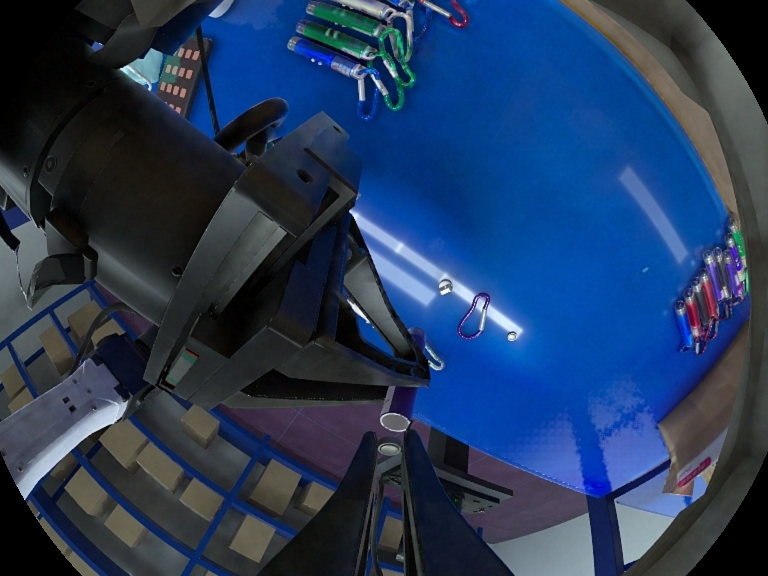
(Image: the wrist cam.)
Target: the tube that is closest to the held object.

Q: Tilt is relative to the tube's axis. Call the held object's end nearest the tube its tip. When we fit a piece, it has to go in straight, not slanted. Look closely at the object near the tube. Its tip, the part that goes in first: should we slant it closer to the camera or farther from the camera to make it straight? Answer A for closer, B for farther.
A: A
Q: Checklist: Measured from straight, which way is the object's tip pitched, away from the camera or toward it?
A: The tip is pitched 6.1° away from the camera.
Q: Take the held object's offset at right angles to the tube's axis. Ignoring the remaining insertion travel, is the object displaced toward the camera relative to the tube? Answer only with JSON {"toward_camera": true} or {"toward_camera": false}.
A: {"toward_camera": true}
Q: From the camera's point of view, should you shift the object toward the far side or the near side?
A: The far side
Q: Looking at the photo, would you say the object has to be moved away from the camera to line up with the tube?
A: Yes
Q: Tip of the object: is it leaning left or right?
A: Left.
